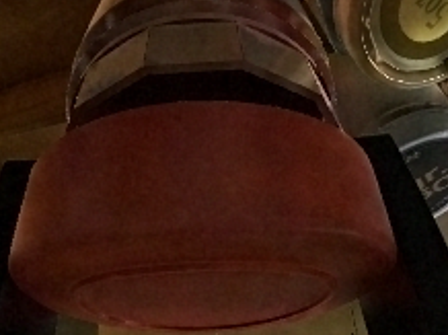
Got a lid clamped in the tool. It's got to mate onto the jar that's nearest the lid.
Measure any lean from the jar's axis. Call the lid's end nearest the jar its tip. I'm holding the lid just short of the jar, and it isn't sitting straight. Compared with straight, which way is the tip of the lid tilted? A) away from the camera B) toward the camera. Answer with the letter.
B

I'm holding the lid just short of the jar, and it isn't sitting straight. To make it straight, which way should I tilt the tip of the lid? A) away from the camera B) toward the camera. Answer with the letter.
A

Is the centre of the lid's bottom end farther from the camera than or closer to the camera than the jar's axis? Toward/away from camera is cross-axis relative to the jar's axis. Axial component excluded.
Farther

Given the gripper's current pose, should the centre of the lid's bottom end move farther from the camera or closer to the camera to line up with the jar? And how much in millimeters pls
Closer, 2 mm
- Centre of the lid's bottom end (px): (202, 217)
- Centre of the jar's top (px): (203, 184)
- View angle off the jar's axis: 50.7°
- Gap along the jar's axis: 5 mm
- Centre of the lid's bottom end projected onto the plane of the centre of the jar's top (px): (201, 193)
